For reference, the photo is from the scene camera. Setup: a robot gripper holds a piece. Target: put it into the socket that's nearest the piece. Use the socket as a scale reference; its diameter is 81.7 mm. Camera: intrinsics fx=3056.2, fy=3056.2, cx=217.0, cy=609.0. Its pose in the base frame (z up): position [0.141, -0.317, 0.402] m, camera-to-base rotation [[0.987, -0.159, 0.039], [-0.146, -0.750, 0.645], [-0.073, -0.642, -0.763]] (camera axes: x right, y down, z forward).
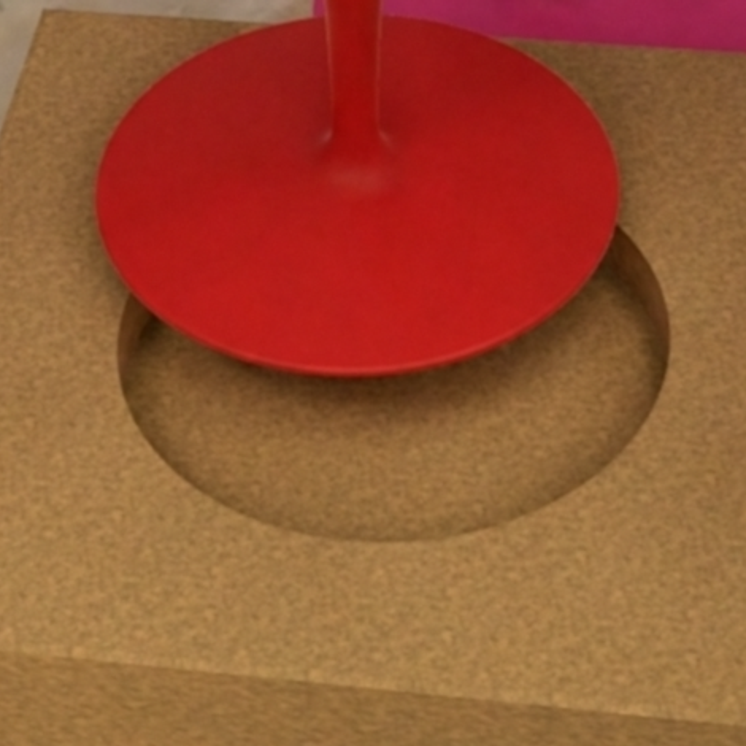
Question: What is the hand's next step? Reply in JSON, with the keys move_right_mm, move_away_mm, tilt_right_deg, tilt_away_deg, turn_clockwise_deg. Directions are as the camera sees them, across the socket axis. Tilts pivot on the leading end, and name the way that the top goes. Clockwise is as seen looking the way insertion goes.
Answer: {"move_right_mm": 4.3, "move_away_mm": -25.9, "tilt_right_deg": -1, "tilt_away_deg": 1, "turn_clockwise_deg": 0}
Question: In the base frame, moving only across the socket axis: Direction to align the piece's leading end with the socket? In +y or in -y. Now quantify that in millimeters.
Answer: 26.3 mm -y
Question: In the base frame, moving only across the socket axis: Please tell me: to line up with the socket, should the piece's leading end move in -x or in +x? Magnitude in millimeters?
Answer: 0.4 mm +x
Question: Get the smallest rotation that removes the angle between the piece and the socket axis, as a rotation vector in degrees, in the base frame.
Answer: [-1, -1, 0]
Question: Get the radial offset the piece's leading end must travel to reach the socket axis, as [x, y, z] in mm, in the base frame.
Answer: [0.4, -26.3, 0.0]
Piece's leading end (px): [356, 190]
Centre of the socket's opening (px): [391, 334]
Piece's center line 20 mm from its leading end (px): [354, 89]
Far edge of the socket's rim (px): [382, 149]
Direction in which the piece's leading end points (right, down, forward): [0.05, 0.64, 0.77]
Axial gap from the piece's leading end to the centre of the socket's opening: 5.3 mm
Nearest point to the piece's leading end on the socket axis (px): [390, 308]
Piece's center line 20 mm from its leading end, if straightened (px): [351, 89]
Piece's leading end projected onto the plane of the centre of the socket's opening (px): [357, 216]
